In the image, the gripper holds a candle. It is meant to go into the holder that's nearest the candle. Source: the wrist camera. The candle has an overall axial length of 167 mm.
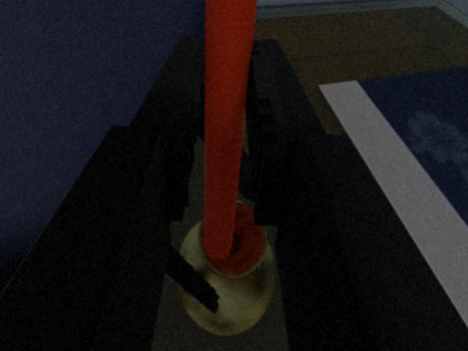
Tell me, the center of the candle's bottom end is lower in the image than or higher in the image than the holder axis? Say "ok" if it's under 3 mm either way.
lower
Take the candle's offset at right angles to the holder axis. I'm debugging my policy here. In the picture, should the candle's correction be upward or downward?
Upward
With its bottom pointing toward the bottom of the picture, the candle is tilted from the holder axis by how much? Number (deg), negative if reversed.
11
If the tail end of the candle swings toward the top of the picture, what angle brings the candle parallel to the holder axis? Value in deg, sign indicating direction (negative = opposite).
-11
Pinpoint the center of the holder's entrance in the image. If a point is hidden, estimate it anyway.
(232, 235)
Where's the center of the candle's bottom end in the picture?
(217, 244)
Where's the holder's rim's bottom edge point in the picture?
(233, 273)
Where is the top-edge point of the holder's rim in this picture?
(231, 203)
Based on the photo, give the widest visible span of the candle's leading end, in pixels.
31
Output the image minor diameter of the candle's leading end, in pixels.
28
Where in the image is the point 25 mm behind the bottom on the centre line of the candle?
(219, 210)
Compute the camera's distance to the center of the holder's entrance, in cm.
16.2 cm
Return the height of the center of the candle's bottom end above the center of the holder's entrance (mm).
24
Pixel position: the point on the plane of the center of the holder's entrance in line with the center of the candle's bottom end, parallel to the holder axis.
(216, 258)
